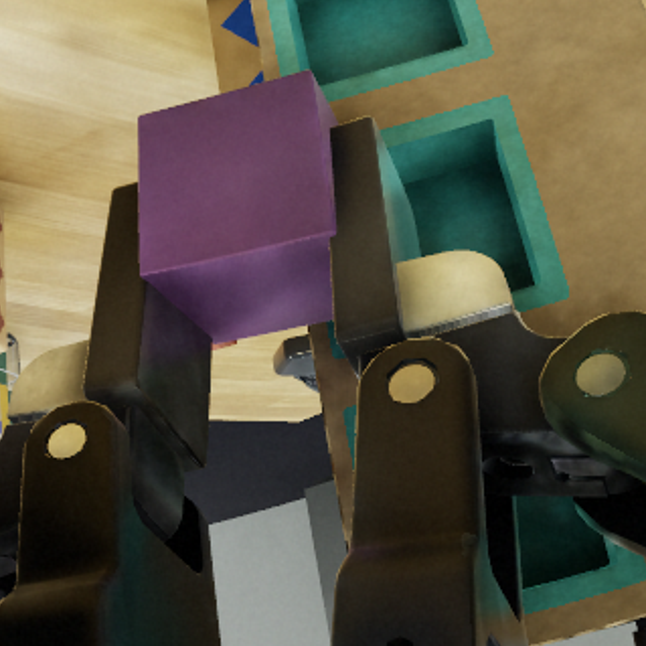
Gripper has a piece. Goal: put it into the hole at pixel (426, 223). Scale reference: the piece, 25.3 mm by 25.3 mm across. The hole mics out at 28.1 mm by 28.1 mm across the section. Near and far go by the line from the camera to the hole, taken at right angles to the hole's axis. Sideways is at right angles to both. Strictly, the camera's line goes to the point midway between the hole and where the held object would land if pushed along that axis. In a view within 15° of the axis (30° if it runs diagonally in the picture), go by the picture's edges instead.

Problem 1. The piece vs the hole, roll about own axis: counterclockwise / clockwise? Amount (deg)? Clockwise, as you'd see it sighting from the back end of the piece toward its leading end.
2° clockwise

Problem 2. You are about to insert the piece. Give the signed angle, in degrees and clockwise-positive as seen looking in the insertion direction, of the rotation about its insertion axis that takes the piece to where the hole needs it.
-2°

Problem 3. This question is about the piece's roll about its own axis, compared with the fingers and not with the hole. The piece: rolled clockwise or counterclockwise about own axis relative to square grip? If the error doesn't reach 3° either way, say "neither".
neither

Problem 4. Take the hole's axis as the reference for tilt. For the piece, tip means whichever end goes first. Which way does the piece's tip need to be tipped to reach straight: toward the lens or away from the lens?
Away from the lens, by 7°.

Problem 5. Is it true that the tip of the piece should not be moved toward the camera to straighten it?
Yes

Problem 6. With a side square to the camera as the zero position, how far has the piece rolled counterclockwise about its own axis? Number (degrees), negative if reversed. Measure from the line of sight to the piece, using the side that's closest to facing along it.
-26

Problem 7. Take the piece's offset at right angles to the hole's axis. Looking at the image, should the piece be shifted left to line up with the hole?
No

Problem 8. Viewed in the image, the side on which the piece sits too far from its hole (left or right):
Left

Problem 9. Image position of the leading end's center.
[288, 252]

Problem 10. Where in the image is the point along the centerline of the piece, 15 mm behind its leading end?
[254, 206]

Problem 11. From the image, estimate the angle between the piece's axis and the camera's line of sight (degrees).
31

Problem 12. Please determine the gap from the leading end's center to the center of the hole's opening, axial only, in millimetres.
3.4

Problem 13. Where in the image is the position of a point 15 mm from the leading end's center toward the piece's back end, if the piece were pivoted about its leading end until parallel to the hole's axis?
[262, 216]

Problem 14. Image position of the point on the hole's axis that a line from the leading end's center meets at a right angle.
[423, 215]

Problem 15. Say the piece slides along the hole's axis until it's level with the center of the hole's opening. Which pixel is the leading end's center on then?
[293, 259]
